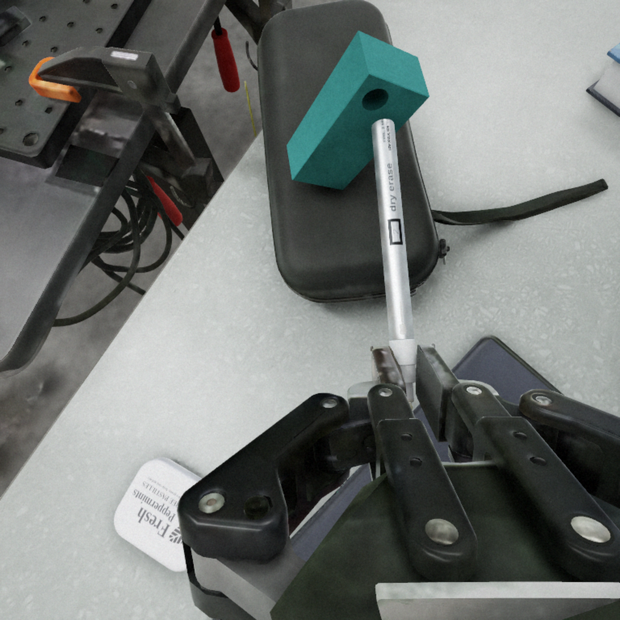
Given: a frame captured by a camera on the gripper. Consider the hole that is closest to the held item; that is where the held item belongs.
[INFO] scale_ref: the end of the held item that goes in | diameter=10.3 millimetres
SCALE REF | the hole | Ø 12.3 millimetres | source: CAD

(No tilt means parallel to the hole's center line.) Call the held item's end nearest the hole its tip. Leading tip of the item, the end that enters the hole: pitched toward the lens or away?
Toward the lens
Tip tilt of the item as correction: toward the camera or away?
As correction, the tip should be tilted 8° away from the camera.
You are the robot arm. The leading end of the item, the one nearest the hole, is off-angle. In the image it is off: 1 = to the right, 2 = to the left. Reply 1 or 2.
1
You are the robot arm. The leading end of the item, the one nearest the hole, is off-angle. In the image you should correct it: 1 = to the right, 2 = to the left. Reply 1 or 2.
2
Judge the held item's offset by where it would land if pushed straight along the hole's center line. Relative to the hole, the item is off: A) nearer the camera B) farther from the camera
B
